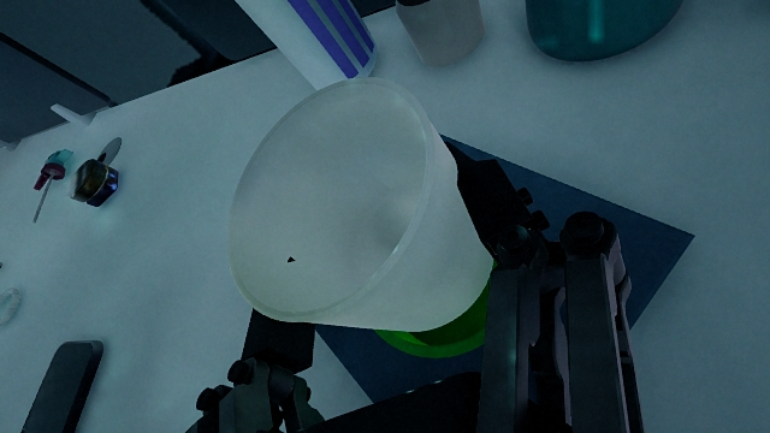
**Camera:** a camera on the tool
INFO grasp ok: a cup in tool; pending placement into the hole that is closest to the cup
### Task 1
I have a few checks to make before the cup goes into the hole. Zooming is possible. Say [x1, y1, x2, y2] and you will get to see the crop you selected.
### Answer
[270, 100, 600, 430]
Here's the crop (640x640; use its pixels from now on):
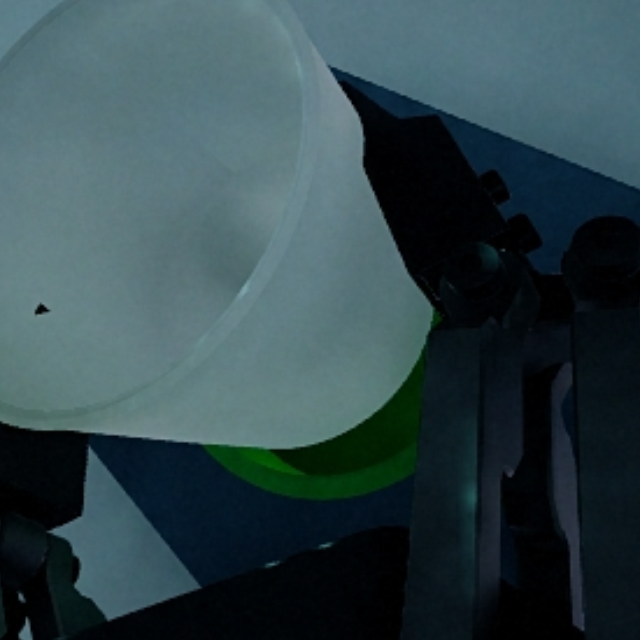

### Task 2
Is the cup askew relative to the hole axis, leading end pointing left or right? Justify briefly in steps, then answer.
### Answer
Leading end at (287, 292)
50 mm back along its center line: (177, 224)
If it were straight, that would be at (187, 213)
The difference has a component of 9.9 px left
At about 4.56 px/mm, that's 9.9 / 4.56 = 2.2 mm
Its rear end leans asin(2.2 / 50) = 3° that way, so its leading end points right
Final answer: right

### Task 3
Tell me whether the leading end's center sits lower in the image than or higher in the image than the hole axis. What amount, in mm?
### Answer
higher, 4.3 mm

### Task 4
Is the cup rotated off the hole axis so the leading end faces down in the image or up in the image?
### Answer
up

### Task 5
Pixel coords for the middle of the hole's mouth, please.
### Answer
(313, 307)

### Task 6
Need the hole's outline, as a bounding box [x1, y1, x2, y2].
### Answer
[178, 167, 480, 475]

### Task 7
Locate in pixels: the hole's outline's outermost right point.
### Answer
(478, 280)

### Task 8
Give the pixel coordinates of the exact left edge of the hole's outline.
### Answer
(178, 329)

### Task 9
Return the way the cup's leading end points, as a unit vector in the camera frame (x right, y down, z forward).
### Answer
[0.51, 0.35, 0.79]

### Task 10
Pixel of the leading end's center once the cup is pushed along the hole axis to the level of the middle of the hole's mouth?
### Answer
(291, 295)

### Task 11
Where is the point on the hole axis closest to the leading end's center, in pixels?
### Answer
(310, 304)
